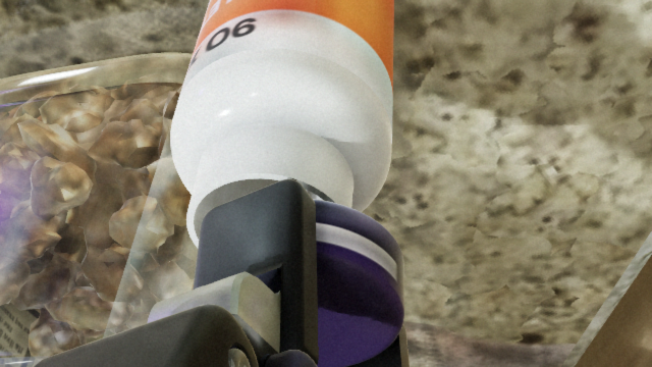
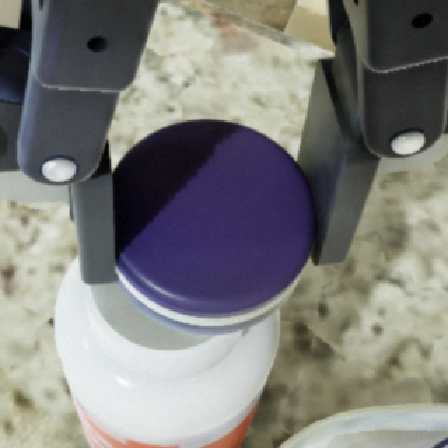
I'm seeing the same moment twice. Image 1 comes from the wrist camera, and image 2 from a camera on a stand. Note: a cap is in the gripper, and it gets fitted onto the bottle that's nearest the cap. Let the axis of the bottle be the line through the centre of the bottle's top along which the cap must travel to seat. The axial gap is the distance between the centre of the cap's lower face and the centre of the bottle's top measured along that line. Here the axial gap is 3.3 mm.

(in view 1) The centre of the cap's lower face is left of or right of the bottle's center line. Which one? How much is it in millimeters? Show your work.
Leading end at (307, 260), bottle at (268, 231)
Gap along the axis ≈ 3.3 mm
Pushed straight on, it lands at (309, 248)
Its miss has a component of 42.9 px right
Scale that way ≈ 4.78 px/mm
Offset = 42.9 / 4.78 = 9.0 mm
Final answer: 9.0 mm right
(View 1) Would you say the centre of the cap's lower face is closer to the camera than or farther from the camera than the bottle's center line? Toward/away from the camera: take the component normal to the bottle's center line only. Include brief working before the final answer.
View 1: leading end at (307, 260), bottle at (268, 231)
View 2: leading end at (205, 239), bottle at (167, 274)
Let g be the gap along the axis, d the offset away from view 1's camera, and s the offset to the right in view 1
s ≈ 9.0 mm
In view 1 it looks 4.8 mm out along the axis: 0.76 g + 0.64 d - 0.02 s = 4.8
In view 2 it looks 7.4 mm across the axis (right is positive): 0.9 d + 0.45 s = 7.4
Solving: g = 3.4 mm, d = 3.7 mm
Final answer: farther
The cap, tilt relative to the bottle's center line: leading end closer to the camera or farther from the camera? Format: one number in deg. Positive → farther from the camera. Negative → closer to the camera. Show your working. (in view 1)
If it were straight, the cap would be seen about 52° from end-on
It's seen about 53° from end-on
Its rear end leans 53 - 52 = 1° farther from the camera, so its leading end points closer to the camera
Final answer: -1
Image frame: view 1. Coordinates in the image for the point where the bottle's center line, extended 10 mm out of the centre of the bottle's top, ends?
(262, 269)
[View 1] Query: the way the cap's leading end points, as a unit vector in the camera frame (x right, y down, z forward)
[0.07, -0.73, 0.68]
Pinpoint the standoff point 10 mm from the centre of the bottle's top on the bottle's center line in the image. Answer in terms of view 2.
(168, 253)
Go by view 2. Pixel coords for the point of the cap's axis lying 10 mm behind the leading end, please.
(209, 217)
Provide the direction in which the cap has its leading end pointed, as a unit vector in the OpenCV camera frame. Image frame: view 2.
[-0.02, 0.51, 0.86]
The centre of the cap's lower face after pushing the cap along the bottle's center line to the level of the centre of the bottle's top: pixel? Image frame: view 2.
(204, 246)
